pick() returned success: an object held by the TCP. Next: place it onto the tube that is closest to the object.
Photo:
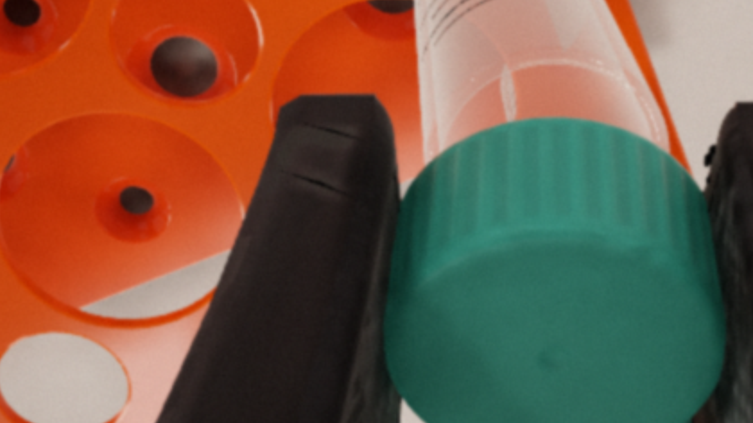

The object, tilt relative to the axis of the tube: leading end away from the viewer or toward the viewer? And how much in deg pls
Toward, 10°

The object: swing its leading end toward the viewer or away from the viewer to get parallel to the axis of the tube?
Away

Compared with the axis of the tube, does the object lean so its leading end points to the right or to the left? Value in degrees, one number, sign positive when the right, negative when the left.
+8

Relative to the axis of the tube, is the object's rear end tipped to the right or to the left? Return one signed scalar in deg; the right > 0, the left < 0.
-8

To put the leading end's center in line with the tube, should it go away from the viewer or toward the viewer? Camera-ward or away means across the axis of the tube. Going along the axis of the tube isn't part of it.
Toward

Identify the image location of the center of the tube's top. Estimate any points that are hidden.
x=548, y=163

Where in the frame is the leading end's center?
x=552, y=243

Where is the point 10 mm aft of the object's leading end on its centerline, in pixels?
x=555, y=353

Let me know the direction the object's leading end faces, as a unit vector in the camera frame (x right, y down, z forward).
[0.01, -0.59, 0.81]

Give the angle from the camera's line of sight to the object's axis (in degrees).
42°

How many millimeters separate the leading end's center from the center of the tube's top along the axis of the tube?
2.5 mm

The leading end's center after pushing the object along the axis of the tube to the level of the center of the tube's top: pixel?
x=548, y=225
